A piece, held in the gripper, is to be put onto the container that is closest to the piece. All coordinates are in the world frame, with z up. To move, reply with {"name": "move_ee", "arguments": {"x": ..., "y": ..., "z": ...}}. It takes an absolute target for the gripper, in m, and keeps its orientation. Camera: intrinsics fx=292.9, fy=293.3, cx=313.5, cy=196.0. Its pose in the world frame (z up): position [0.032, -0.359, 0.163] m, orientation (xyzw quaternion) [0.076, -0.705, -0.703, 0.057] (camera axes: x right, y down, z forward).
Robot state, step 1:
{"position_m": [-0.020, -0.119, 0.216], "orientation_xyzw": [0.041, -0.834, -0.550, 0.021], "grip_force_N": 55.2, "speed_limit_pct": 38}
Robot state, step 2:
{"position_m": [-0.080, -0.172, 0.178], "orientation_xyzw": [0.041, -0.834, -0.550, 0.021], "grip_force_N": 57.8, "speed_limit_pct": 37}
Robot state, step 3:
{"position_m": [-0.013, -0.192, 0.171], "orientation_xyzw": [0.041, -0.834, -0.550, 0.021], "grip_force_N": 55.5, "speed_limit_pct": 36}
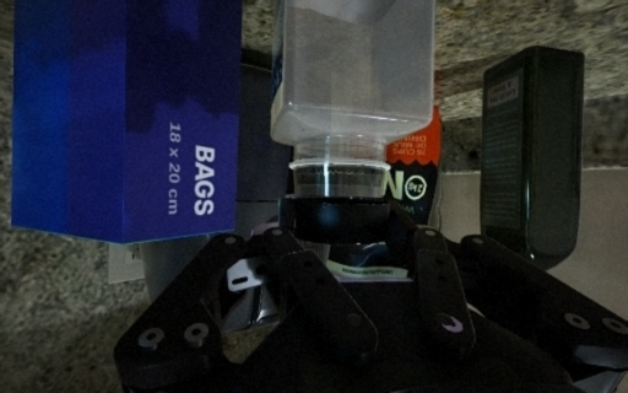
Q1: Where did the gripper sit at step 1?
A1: [-0.020, -0.119, 0.216]
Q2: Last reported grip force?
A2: 55.5 N
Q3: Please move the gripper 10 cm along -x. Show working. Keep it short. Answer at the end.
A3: Now at [-0.013, -0.192, 0.171]
Move by [-0.100, 0.000, 0.000]
x: -0.013 - 0.100 = -0.113
y: -0.192 + 0.000 = -0.192
z: 0.171 + 0.000 = 0.171
Answer: {"name": "move_ee", "arguments": {"x": -0.113, "y": -0.192, "z": 0.171}}
